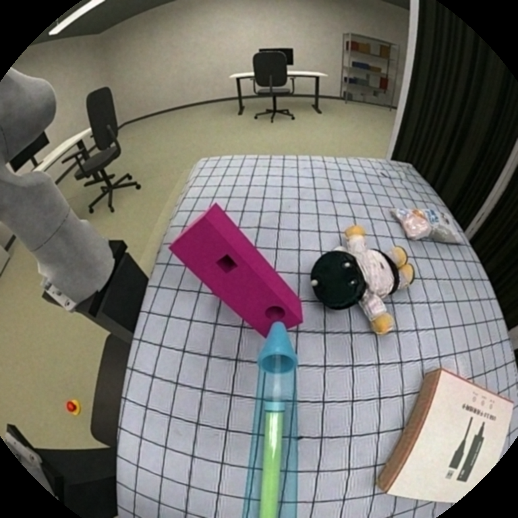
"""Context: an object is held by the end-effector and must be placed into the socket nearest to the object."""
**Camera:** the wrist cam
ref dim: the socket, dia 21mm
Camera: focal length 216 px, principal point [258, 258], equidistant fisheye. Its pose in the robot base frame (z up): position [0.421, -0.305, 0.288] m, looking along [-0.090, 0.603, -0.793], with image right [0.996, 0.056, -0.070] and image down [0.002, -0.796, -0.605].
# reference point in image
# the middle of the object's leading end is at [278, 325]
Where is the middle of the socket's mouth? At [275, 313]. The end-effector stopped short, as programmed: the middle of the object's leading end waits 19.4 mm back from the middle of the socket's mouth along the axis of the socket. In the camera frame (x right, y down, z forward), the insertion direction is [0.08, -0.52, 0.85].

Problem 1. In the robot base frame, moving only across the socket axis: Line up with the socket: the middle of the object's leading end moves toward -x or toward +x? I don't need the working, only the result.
-x
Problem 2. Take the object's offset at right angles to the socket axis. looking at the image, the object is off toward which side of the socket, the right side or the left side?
the right side
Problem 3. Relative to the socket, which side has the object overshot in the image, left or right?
Right
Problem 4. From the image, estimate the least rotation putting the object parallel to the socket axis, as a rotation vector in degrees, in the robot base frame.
[5, 0, 0]
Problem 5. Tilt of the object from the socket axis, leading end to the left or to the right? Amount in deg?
0.1° left
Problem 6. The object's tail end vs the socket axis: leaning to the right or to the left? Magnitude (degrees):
0.1° right
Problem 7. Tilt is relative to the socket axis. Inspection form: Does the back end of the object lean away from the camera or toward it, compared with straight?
The back end leans 5.1° toward the camera.
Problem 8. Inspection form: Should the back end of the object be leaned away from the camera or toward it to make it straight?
The back end should be leaned 5.1° away from the camera.
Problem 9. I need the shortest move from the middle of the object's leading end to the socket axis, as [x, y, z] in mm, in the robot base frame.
[-3.4, -1.3, -3.3]
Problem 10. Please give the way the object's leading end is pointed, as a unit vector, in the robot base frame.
[0.00, 0.90, -0.44]
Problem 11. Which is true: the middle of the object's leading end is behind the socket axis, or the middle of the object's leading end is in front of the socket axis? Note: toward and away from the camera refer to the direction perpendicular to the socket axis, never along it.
in front
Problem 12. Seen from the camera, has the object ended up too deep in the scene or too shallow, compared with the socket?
Too shallow
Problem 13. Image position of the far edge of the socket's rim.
[275, 320]
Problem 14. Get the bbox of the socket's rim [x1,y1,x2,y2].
[264, 306, 285, 320]
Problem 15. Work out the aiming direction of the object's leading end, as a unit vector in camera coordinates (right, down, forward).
[0.08, -0.44, 0.89]
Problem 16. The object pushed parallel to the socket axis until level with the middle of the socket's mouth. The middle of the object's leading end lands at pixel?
[278, 311]
